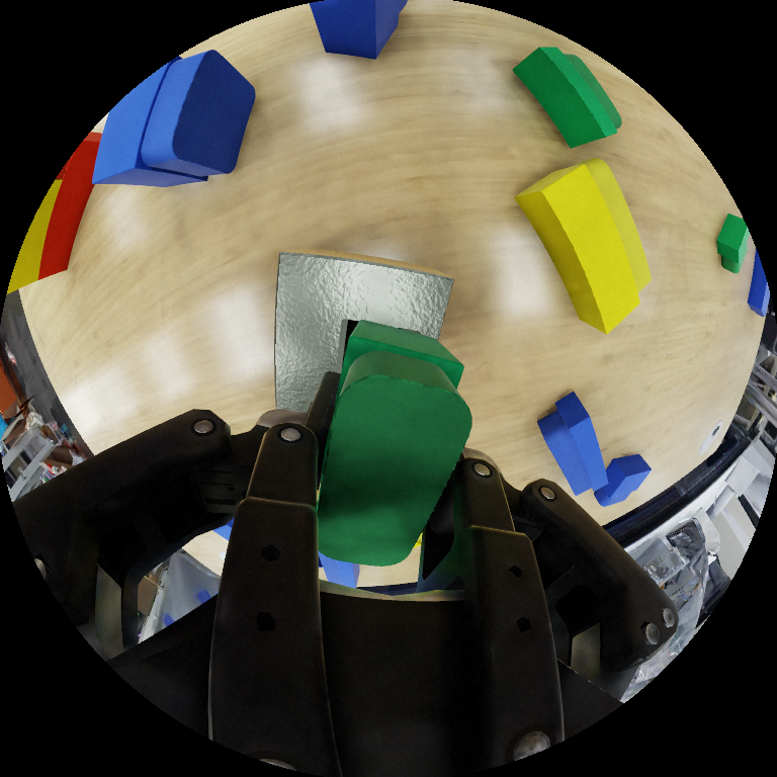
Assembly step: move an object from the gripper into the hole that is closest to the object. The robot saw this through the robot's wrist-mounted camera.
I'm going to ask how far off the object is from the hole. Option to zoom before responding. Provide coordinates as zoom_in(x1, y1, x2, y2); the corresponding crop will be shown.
zoom_in(170, 240, 550, 620)
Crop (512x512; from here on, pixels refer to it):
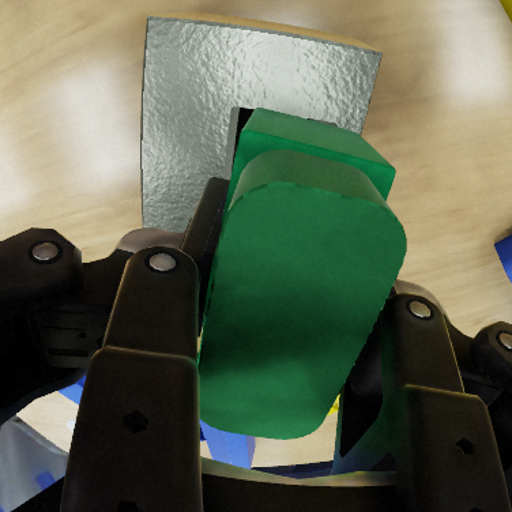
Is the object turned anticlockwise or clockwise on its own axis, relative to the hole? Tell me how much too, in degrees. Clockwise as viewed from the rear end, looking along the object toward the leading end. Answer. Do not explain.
4° clockwise
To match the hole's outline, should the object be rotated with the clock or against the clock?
against
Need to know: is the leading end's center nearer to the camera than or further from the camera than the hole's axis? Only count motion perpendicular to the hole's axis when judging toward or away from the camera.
Nearer
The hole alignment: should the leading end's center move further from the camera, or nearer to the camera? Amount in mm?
1.7 mm further
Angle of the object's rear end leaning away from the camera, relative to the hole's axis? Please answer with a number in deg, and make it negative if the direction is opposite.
-9
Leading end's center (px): [281, 217]
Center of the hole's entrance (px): [268, 205]
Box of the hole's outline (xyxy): [214, 105, 338, 281]
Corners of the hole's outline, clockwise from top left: [231, 105], [338, 123], [298, 281], [214, 270]
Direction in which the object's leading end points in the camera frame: [-0.03, -0.36, 0.93]
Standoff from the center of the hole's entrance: 9.6 mm
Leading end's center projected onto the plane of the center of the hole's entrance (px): [281, 201]
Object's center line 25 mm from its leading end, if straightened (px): [282, 270]
